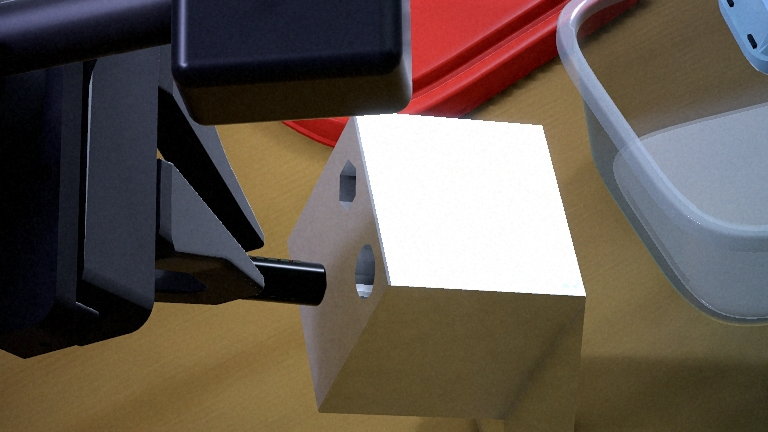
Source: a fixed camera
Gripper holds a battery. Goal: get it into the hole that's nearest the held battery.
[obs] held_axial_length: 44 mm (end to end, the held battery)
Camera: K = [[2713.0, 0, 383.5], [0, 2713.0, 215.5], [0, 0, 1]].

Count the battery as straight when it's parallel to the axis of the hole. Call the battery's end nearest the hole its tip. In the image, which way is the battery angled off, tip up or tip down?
Tip down
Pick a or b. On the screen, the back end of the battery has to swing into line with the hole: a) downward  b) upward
a
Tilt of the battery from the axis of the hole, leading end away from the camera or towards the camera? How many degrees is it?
0°
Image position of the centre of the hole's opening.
x=365, y=271
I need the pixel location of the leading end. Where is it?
x=324, y=285
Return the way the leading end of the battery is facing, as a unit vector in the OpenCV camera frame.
[0.93, 0.10, 0.35]
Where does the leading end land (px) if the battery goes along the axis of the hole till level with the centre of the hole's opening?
x=364, y=287
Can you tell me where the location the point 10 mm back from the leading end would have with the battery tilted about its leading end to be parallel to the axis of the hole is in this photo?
x=284, y=283
